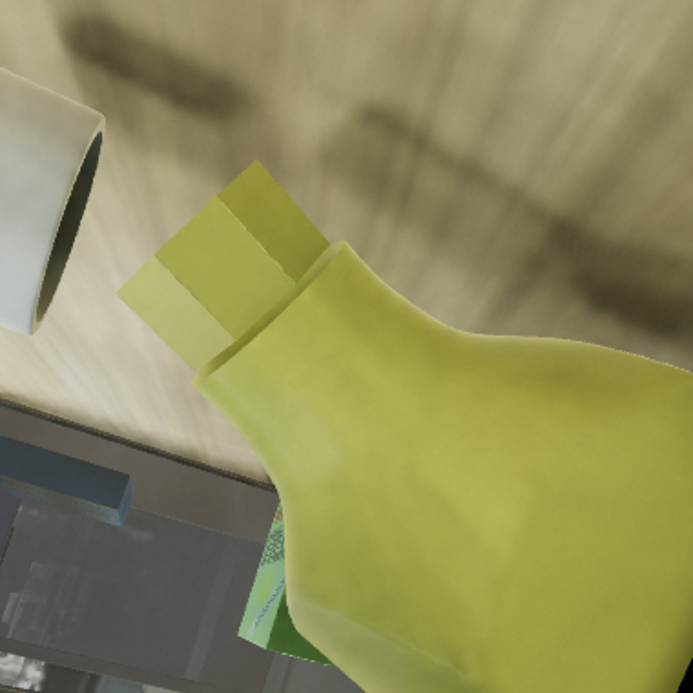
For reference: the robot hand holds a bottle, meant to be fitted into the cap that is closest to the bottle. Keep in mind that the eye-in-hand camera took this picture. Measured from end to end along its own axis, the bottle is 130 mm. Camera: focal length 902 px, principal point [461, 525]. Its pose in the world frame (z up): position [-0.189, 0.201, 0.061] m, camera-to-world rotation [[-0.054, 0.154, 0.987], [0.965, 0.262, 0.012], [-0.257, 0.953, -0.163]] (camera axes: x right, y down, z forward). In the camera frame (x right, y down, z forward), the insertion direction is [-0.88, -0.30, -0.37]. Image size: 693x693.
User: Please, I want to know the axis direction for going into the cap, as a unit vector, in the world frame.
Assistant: [-0.37, -0.93, 0.00]

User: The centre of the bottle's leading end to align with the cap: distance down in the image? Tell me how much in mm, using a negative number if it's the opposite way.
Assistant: 5.3

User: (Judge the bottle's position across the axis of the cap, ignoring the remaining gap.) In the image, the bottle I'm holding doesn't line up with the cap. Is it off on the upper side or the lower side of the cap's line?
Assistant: upper

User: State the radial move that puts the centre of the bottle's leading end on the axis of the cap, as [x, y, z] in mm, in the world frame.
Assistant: [12.3, -4.8, 0.8]

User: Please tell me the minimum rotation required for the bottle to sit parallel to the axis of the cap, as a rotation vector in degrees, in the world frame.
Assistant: [-23, 9, 7]

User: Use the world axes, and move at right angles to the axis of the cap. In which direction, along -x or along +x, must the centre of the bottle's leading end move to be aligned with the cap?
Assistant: +x

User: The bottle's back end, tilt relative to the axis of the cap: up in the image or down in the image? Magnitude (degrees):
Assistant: Down, 25 degrees

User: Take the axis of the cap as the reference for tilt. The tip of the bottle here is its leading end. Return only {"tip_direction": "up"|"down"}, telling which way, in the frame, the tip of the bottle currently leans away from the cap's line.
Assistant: {"tip_direction": "up"}

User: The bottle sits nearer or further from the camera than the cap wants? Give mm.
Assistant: Nearer, 12.1 mm.

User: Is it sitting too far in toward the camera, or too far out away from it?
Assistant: Too far in toward the camera

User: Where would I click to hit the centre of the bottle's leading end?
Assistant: [185, 225]

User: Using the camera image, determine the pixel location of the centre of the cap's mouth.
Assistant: [68, 228]

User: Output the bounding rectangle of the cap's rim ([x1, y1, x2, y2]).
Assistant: [35, 130, 100, 322]

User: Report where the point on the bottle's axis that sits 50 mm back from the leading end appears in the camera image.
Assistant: [478, 533]

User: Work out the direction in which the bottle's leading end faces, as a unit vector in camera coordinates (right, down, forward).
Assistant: [-0.64, -0.67, -0.38]

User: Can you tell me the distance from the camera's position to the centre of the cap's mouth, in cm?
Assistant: 12.0 cm

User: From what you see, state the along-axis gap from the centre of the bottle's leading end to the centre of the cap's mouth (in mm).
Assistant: 11.9 mm

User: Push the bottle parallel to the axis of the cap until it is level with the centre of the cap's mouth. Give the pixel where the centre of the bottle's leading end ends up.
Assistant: [71, 176]

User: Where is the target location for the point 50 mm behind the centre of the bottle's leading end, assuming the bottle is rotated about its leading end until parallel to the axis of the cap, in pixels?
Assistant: [571, 390]

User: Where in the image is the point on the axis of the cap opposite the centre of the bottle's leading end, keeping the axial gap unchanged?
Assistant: [170, 269]

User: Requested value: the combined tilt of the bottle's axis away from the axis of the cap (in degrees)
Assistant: 25 degrees
